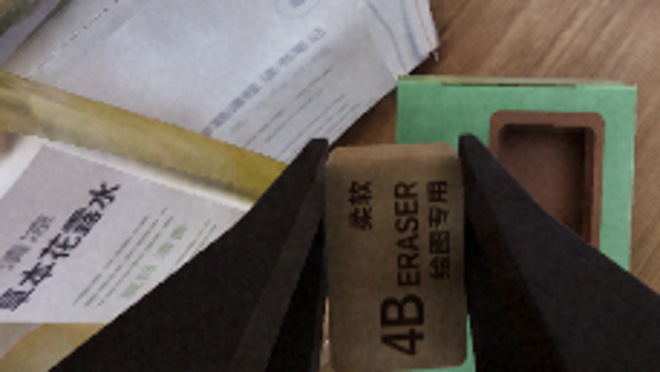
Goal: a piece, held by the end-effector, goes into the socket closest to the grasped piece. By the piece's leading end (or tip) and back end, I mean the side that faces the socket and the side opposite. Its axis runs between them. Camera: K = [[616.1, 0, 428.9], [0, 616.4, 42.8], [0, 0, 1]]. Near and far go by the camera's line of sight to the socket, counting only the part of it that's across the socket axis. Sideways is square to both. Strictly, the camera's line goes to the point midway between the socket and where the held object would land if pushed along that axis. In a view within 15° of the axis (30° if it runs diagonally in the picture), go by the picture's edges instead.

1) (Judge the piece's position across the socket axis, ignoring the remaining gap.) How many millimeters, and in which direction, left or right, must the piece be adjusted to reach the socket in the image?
34.6 mm, right

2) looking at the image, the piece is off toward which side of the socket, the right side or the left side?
the left side

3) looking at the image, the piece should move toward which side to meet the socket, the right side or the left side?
the right side

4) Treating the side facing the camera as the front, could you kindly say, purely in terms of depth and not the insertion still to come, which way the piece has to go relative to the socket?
Toward the back

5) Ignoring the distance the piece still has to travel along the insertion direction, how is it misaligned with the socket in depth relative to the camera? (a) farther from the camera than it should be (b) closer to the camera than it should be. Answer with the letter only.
b

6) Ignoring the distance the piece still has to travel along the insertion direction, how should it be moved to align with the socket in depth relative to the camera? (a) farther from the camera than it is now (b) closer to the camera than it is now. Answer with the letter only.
a

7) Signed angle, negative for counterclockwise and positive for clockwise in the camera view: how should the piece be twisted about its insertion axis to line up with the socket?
3.3°

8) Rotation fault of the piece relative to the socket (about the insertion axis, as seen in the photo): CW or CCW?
CCW
